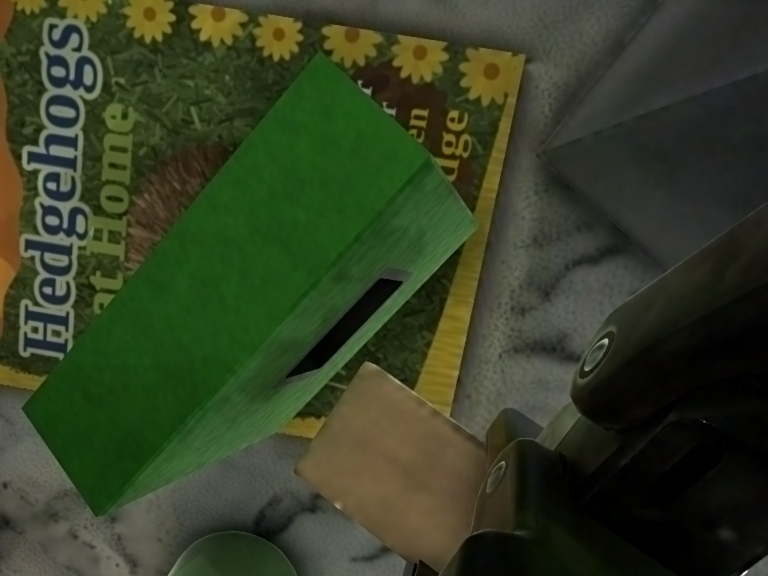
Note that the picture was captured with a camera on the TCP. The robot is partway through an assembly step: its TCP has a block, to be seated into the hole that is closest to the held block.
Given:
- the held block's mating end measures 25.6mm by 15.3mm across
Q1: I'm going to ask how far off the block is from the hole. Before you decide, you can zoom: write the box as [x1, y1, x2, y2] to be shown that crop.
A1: [110, 156, 530, 576]
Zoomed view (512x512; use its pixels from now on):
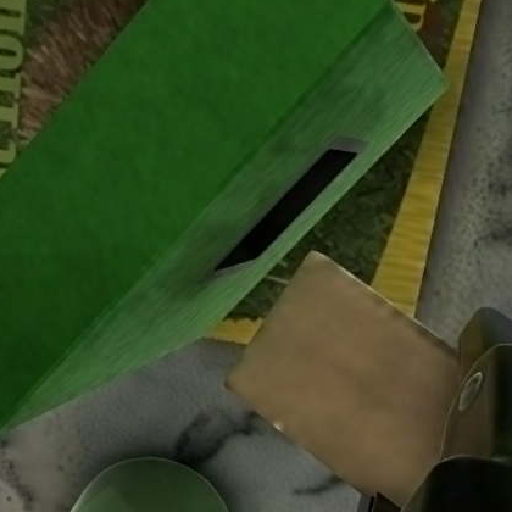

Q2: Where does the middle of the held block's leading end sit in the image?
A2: (275, 313)

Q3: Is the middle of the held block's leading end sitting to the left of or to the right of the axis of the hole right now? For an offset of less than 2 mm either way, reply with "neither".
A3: Left

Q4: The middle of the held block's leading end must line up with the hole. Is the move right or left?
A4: Right

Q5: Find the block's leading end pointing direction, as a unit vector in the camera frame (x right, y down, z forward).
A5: [-0.83, -0.53, 0.19]

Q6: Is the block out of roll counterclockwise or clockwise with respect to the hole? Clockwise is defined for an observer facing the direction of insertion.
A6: Clockwise

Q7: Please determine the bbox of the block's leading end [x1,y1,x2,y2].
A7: [219, 247, 322, 385]

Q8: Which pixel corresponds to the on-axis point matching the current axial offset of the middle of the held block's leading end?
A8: (336, 260)

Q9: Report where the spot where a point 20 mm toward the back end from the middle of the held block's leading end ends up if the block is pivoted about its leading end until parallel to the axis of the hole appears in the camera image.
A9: (357, 408)

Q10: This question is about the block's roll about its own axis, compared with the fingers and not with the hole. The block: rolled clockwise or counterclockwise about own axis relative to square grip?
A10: Clockwise

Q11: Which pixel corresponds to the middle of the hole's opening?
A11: (289, 209)

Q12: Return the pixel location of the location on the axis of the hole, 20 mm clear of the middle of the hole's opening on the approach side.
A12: (365, 292)

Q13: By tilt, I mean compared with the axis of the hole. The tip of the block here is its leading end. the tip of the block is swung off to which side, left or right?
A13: left

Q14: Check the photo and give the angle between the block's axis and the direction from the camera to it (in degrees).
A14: 82

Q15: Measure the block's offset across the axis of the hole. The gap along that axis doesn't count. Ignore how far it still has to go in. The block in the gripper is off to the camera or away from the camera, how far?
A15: To the camera, 4.2 mm.

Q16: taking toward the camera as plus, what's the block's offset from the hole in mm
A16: +4.2 mm

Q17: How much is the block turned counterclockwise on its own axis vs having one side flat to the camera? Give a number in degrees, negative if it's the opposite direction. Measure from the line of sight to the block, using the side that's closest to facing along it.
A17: 7

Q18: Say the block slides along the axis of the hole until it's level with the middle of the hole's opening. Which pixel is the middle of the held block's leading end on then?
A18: (227, 257)

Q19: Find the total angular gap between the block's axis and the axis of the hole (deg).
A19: 14
